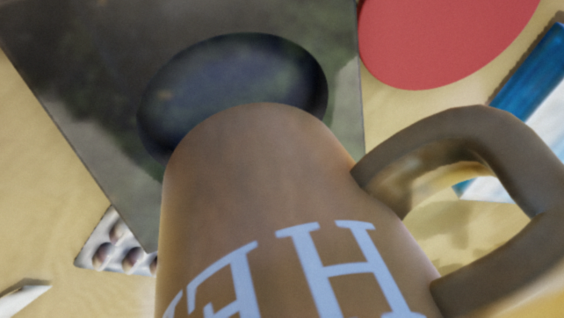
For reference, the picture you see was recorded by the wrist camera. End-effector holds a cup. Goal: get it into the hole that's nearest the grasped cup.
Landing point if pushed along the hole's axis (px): (247, 155)
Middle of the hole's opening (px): (236, 115)
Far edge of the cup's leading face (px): (271, 236)
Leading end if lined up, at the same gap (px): (242, 137)
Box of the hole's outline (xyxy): [136, 32, 328, 180]
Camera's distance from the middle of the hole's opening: 20.4 cm
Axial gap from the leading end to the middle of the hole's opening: 12.9 mm
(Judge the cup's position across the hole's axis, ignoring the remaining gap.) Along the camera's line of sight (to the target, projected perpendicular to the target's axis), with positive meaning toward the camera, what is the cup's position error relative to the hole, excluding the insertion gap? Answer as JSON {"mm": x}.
{"mm": -25.2}
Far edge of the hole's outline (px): (253, 175)
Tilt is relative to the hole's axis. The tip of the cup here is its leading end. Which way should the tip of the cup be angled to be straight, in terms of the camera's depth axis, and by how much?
Toward the camera, 11°
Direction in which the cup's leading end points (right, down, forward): [-0.21, -0.53, 0.82]
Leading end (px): (253, 177)
